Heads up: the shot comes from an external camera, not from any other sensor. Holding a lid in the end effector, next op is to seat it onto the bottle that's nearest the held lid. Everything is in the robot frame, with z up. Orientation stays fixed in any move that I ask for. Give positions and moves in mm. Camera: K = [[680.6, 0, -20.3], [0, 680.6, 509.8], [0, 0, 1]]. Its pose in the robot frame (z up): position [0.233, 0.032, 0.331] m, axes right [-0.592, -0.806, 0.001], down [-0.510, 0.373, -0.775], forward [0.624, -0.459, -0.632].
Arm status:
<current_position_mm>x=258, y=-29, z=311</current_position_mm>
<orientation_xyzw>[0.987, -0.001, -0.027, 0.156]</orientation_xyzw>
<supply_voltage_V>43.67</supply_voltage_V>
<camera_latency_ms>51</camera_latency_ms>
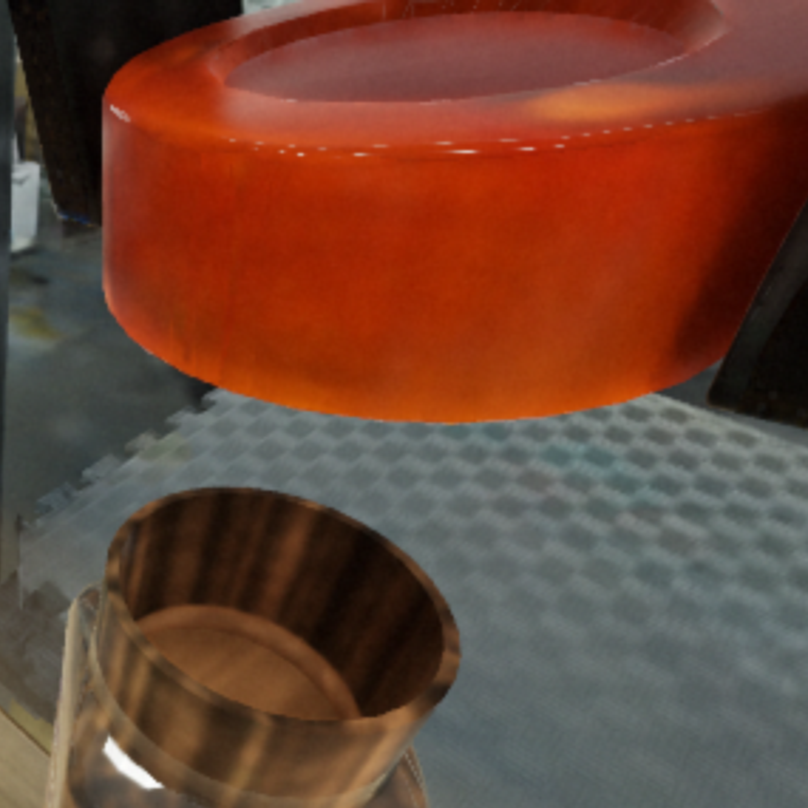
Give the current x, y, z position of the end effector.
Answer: x=258, y=-29, z=311
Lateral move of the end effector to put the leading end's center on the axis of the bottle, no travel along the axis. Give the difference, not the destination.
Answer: x=-2, y=1, z=0
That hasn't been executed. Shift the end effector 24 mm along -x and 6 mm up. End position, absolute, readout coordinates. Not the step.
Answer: x=234, y=-29, z=317
